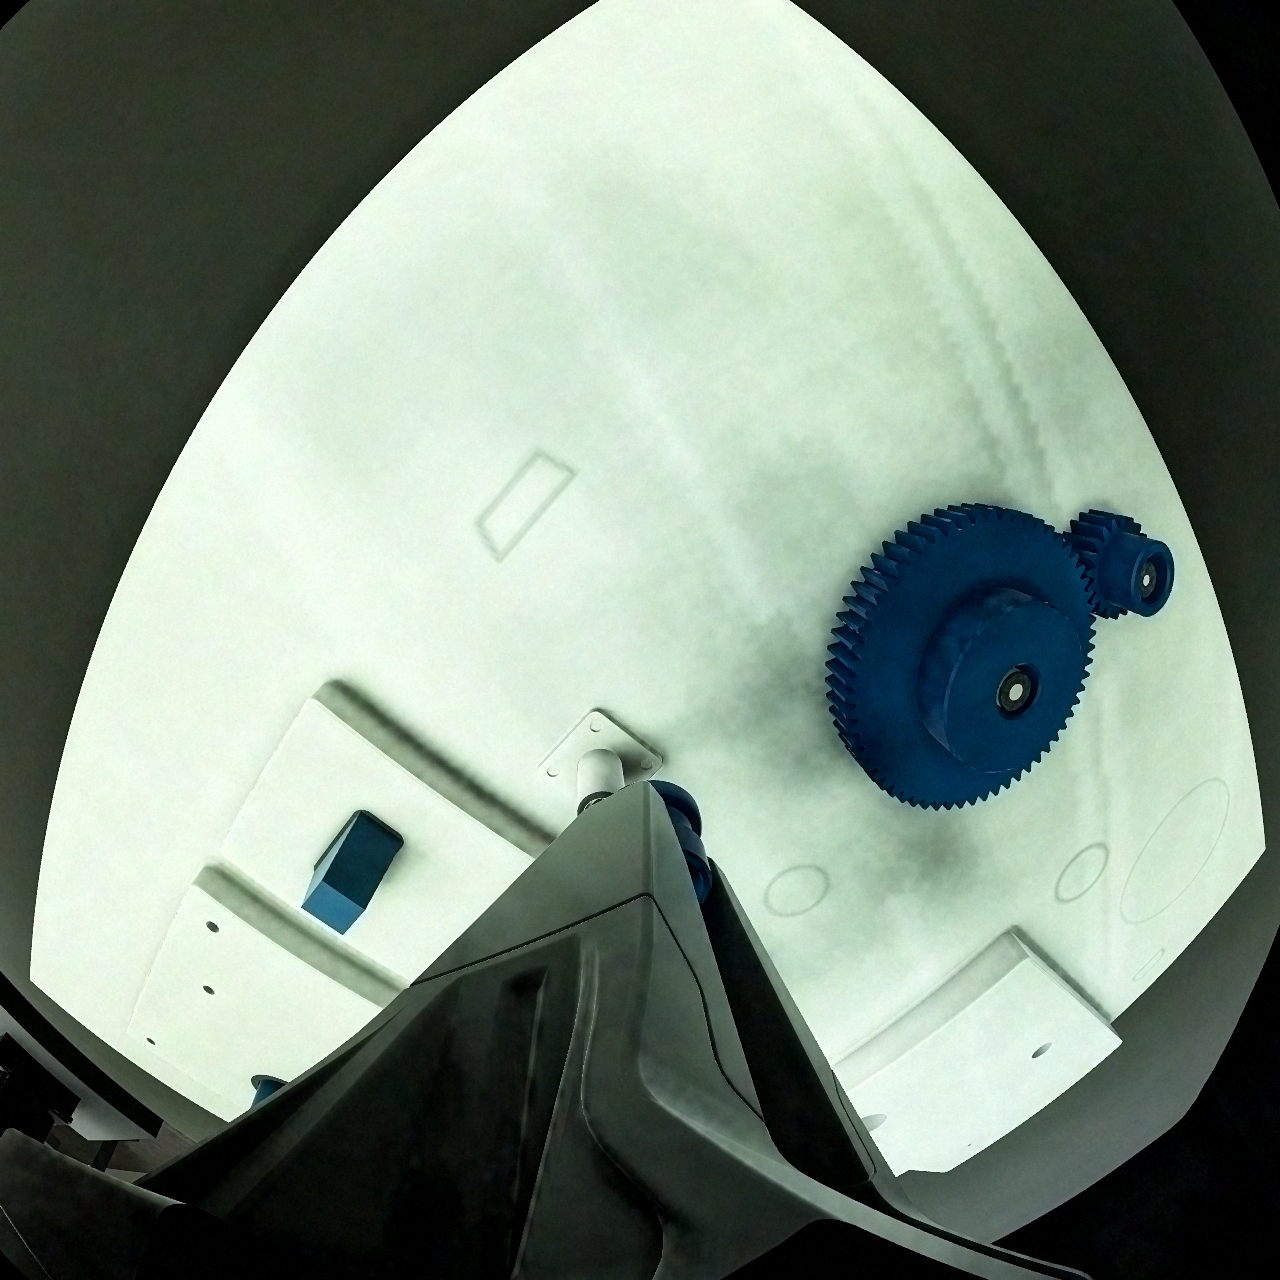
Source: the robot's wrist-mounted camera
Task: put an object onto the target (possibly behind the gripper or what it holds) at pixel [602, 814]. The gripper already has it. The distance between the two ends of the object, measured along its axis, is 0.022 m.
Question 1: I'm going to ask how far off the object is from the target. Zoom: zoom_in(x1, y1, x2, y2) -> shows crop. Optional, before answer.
zoom_in(520, 660, 760, 900)
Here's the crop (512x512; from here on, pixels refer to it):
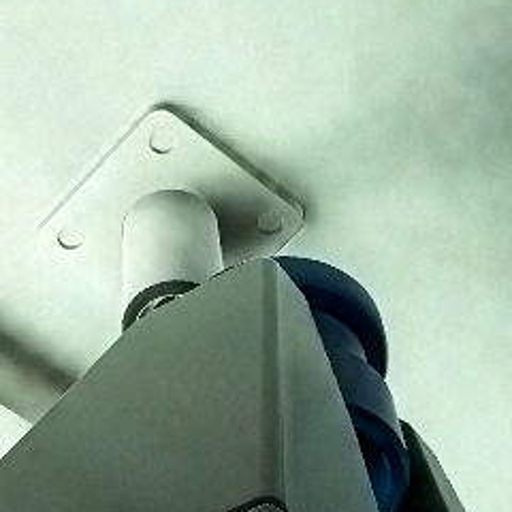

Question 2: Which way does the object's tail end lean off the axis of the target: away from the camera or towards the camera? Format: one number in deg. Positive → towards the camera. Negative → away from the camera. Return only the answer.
-1.3

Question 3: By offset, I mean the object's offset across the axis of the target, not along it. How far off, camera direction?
4.5 mm too close to the camera.

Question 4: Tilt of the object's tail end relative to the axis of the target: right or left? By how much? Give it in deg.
left, 1.2°
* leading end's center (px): (277, 341)
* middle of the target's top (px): (176, 329)
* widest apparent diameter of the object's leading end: 213 px
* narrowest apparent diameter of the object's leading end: 169 px
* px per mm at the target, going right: 13.0
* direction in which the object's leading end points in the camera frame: [-0.07, -0.32, 0.94]
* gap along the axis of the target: 0.95 cm
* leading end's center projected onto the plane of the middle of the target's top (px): (264, 270)
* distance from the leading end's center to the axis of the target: 0.85 cm
